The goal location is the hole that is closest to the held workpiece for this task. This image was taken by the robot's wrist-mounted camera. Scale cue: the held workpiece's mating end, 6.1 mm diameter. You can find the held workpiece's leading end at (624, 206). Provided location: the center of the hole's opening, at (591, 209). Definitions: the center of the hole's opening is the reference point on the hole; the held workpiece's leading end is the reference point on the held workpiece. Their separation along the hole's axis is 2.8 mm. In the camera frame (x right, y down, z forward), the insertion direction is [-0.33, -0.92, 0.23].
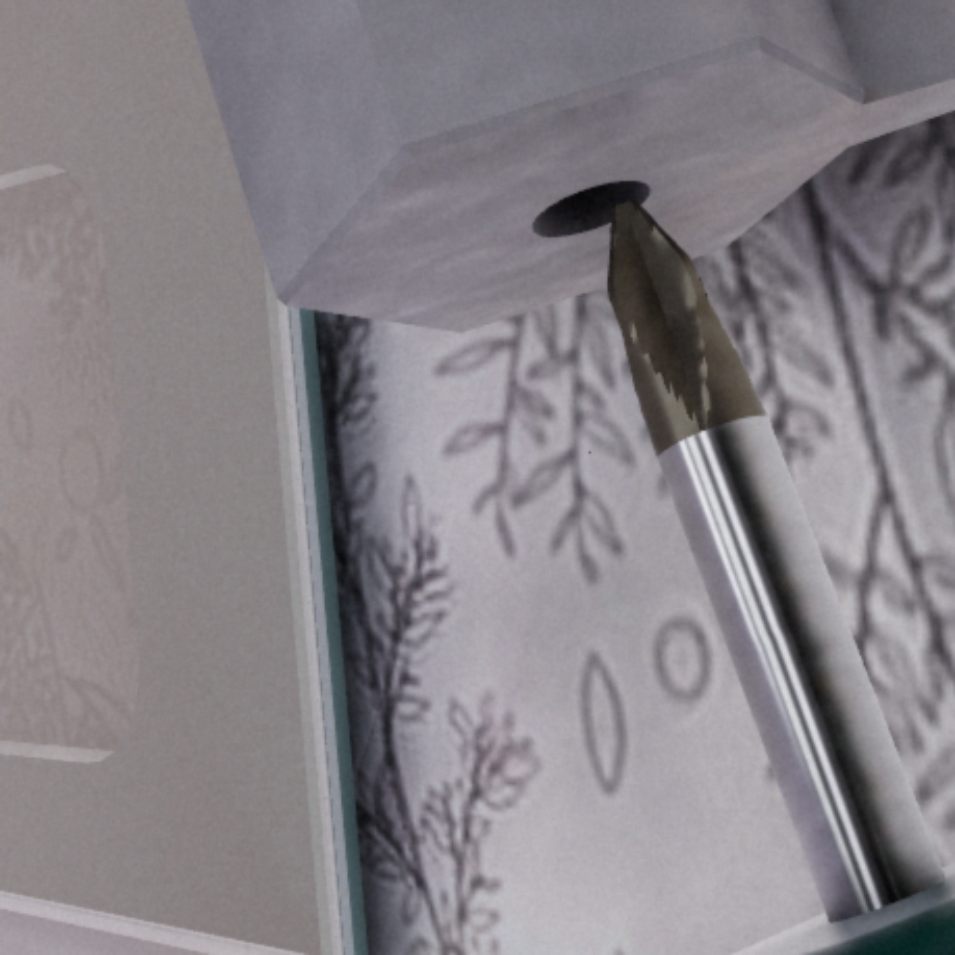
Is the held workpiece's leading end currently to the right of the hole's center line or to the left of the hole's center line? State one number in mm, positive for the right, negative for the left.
+1.8
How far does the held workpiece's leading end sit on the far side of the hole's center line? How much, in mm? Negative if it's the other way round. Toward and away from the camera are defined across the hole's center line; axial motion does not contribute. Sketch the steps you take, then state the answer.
Leading end at (624, 206), hole at (591, 209)
Gap along the axis ≈ 2.8 mm
Pushed straight in, it lands at (607, 158)
Its miss has a component of 43.0 px nearer to the camera
Scale that way ≈ 6.08 px/mm
Offset = 43.0 / 6.08 = 7.1 mm
Answer: -7.1
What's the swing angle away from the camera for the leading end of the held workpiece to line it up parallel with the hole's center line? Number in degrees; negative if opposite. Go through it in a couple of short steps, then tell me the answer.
If it were straight, the held workpiece would be seen about 71° from end-on
It's seen about 72° from end-on
Its rear end leans 72 - 71 = 1° further from the camera, so its leading end points nearer to the camera
Answer: +1
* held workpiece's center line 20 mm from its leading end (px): (759, 561)
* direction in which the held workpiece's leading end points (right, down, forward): [-0.35, -0.91, 0.22]
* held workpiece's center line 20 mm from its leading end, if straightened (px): (752, 562)
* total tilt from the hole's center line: 1°
